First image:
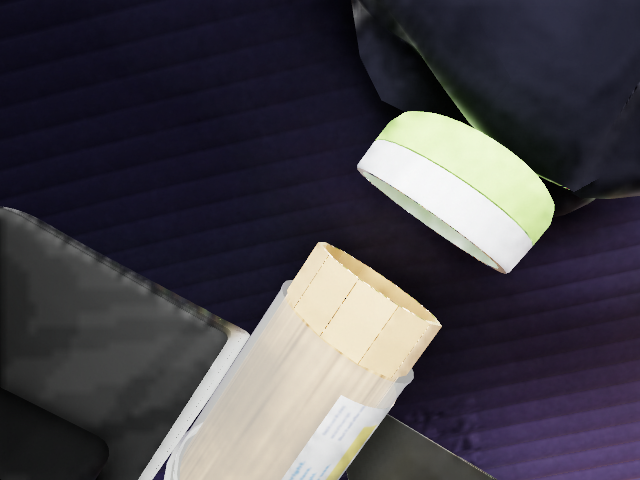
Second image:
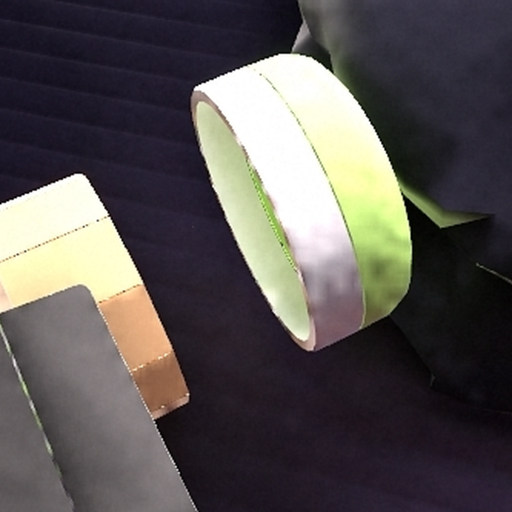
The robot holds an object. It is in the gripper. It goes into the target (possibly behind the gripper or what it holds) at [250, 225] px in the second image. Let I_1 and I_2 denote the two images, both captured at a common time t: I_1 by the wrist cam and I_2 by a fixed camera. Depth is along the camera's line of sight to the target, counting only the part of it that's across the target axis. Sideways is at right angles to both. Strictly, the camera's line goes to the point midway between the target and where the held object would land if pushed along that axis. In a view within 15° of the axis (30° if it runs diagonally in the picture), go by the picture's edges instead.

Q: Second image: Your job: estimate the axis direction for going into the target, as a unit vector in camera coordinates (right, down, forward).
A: [0.89, -0.42, 0.16]
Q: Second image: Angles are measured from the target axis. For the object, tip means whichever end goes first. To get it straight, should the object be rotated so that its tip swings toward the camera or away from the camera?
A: Toward the camera
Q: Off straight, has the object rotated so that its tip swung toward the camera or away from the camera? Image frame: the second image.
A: Away from the camera
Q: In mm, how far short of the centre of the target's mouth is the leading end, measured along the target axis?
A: 21 mm
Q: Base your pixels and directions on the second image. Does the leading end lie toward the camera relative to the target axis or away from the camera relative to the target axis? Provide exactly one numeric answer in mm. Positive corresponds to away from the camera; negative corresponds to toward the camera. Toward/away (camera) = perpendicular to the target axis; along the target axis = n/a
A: 1
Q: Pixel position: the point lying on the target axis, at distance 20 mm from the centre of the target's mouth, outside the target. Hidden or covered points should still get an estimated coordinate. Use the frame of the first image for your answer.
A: (378, 278)
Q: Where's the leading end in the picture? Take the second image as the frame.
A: (134, 289)
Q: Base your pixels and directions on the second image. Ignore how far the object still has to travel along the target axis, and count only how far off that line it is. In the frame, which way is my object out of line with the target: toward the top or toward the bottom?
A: bottom
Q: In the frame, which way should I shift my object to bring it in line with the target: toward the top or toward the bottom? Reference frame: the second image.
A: top
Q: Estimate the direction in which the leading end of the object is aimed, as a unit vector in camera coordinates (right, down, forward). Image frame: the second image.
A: [0.87, -0.42, 0.24]
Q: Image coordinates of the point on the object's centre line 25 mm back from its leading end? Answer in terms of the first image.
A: (328, 352)
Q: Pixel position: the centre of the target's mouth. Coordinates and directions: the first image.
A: (426, 218)
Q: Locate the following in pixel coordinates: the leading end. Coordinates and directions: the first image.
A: (377, 280)
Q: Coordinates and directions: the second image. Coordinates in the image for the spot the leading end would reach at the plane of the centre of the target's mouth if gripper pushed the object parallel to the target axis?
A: (253, 235)
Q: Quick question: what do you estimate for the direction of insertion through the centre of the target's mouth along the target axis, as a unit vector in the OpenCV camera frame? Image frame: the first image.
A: [0.58, -0.79, -0.17]
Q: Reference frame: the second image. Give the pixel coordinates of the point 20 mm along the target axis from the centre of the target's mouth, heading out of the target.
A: (134, 277)
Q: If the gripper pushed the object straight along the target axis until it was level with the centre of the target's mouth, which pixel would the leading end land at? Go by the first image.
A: (426, 219)
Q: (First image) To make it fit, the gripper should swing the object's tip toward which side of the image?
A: Right
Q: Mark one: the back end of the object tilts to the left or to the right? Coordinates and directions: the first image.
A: right
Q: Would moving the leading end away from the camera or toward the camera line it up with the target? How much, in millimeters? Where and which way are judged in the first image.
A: 2 mm toward
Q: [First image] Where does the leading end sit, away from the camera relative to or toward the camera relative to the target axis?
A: away
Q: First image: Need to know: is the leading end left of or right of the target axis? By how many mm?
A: 0 mm
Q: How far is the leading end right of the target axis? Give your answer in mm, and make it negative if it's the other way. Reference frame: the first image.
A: 0
